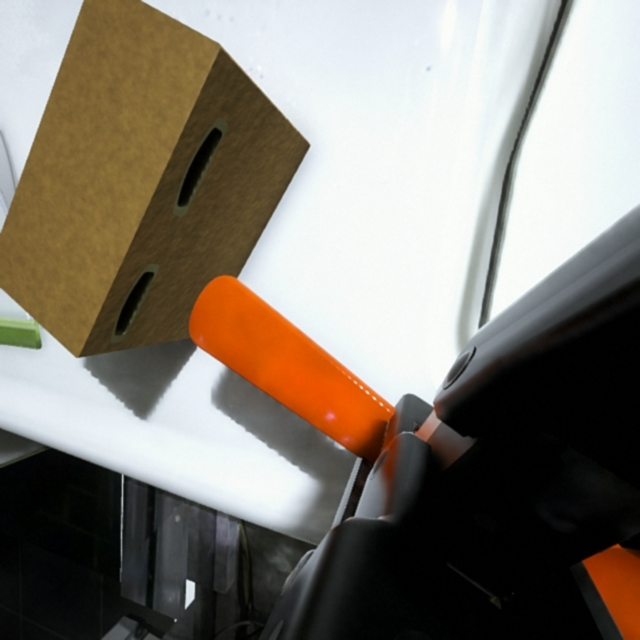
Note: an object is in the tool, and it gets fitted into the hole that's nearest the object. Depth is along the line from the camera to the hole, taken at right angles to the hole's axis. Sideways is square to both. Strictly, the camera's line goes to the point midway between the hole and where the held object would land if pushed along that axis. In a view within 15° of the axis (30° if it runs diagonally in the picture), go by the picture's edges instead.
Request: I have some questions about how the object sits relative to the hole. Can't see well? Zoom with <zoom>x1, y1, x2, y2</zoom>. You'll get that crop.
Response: <zoom>80, 90, 470, 480</zoom>
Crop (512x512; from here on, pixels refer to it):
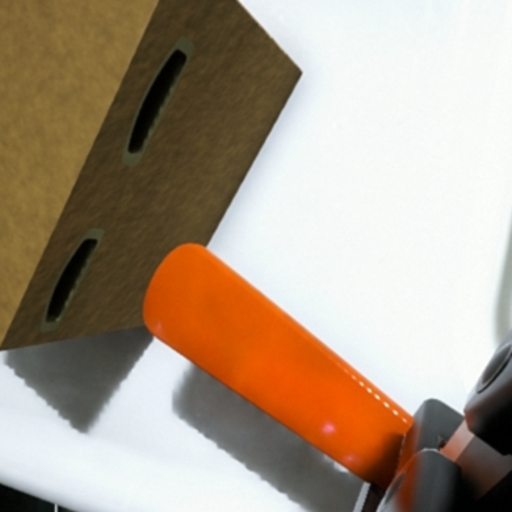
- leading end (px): (156, 276)
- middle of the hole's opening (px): (68, 281)
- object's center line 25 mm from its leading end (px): (245, 342)
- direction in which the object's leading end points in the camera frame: [-0.80, -0.56, 0.21]
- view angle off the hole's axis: 54°
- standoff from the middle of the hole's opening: 19.5 mm
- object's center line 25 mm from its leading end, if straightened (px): (243, 344)
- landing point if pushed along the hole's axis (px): (94, 227)
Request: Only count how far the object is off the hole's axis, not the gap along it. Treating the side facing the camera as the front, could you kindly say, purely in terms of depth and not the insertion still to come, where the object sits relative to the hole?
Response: In front of it
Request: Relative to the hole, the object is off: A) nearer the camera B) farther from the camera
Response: A
